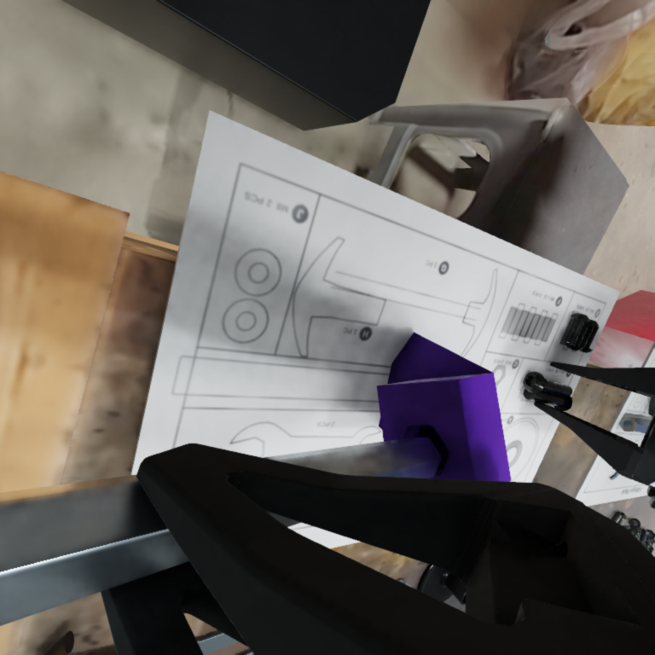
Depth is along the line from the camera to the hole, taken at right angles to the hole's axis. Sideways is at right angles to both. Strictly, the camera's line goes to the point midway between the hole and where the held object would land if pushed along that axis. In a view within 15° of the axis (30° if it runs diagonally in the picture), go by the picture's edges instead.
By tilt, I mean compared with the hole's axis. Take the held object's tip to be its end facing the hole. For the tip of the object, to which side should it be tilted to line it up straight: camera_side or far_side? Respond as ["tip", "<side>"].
["tip", "camera_side"]
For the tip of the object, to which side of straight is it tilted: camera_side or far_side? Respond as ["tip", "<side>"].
["tip", "far_side"]
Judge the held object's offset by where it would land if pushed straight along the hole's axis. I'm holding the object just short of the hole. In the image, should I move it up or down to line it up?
up
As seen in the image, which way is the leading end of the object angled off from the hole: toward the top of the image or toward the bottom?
bottom
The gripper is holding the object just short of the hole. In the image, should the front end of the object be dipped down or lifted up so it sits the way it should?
up
